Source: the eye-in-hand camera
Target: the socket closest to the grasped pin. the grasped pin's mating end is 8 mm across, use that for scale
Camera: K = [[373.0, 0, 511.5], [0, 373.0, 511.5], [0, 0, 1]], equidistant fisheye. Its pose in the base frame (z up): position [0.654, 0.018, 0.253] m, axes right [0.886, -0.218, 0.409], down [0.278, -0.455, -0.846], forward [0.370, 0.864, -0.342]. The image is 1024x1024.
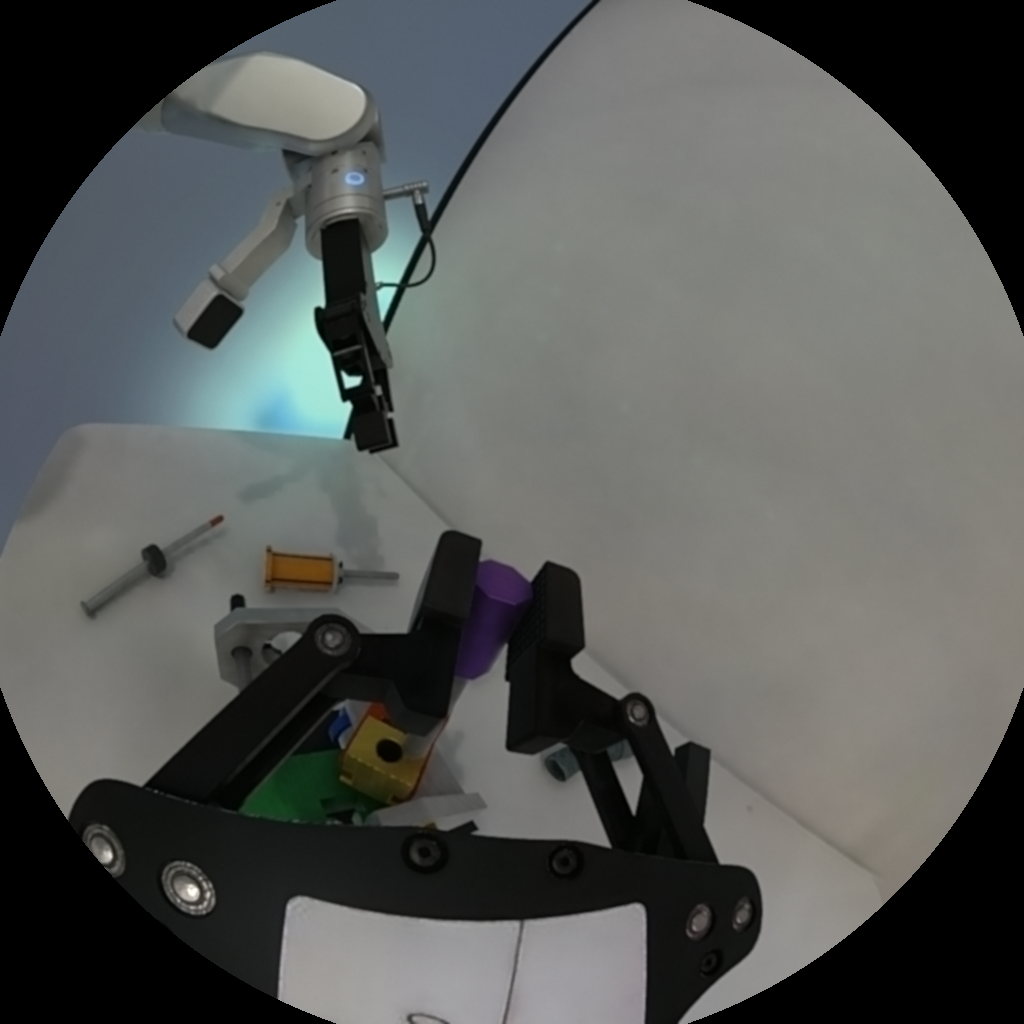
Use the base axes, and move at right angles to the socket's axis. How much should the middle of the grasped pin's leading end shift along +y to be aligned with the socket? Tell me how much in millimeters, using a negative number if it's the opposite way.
2.3

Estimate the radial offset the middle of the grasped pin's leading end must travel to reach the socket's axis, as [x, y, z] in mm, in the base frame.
[-6.4, 2.3, 0.0]

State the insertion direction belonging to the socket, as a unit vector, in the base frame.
[0.00, 0.00, -1.00]

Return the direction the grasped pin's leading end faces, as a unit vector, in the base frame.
[0.02, 0.02, -1.00]

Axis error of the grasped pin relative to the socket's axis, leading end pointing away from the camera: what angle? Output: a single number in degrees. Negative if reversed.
1

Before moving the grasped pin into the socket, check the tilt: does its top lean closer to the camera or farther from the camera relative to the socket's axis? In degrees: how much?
closer, 1 degree

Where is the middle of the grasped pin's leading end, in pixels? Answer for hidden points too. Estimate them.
(411, 752)

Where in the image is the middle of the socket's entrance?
(389, 750)

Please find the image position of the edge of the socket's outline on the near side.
(384, 760)

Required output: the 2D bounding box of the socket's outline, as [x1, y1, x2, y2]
[376, 739, 402, 761]

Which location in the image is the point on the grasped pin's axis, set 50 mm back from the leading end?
(459, 662)

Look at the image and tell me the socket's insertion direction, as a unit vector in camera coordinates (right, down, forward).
[-0.41, 0.85, 0.34]

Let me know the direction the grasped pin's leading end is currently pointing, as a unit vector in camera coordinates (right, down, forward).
[-0.40, 0.84, 0.36]

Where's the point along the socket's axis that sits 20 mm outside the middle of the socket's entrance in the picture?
(402, 722)

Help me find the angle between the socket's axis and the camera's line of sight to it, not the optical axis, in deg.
29 degrees

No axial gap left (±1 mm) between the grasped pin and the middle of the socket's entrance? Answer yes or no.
no

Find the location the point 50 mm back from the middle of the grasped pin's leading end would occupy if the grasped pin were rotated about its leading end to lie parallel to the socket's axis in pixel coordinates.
(462, 660)

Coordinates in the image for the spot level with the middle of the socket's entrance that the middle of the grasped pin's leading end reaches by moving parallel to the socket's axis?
(408, 758)
